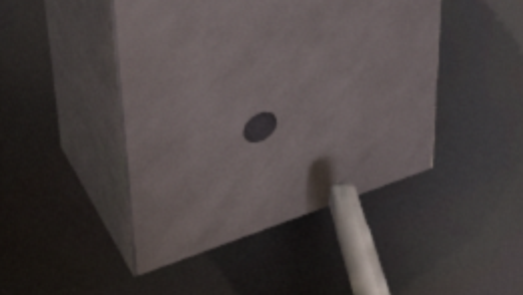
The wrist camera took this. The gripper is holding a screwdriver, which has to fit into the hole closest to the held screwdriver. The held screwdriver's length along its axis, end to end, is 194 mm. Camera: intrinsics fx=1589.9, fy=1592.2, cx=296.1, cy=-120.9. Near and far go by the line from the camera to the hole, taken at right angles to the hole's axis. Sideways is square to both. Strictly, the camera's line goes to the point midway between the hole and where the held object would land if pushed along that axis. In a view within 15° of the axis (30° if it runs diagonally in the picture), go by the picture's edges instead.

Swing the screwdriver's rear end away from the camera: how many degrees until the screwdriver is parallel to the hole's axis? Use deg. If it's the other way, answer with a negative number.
8
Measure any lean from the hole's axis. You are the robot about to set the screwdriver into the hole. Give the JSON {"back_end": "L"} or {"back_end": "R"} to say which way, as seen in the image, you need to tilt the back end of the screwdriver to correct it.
{"back_end": "R"}
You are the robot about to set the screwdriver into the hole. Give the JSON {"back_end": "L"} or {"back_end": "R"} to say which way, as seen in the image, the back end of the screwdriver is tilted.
{"back_end": "L"}
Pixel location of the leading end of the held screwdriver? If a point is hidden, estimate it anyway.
(339, 188)
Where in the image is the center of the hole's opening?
(260, 127)
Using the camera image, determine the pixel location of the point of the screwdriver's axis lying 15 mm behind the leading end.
(362, 262)
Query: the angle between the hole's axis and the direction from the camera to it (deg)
47°
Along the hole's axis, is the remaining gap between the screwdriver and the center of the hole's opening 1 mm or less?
no
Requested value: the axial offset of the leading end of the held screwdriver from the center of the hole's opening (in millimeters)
18 mm
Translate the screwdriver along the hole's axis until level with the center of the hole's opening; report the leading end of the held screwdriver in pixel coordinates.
(283, 114)
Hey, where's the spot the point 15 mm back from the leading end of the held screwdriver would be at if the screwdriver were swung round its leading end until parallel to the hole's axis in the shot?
(391, 256)
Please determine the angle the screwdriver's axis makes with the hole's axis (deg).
16°
